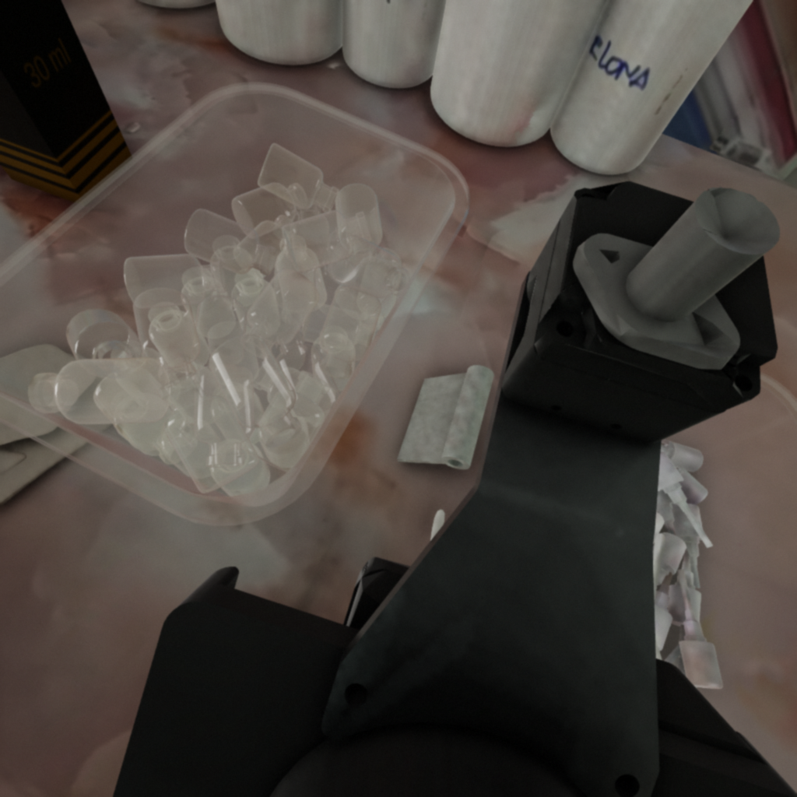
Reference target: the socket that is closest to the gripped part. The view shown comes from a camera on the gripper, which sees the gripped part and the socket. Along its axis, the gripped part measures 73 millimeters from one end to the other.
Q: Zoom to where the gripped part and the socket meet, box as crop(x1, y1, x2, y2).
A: crop(370, 440, 500, 570)
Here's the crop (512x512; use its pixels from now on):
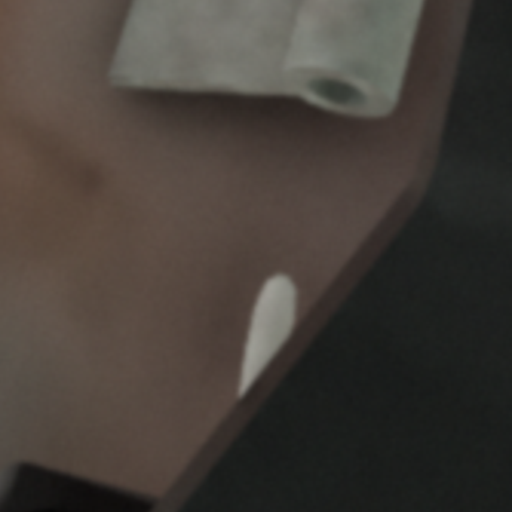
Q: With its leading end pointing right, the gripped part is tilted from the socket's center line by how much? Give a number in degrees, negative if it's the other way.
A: -2
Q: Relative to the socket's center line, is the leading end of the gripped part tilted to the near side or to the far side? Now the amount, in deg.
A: 1° to the near side
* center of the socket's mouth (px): (337, 92)
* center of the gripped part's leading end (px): (283, 276)
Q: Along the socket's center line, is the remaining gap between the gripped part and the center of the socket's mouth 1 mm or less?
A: no
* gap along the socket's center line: 21.4 mm
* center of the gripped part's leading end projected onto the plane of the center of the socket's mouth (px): (335, 91)
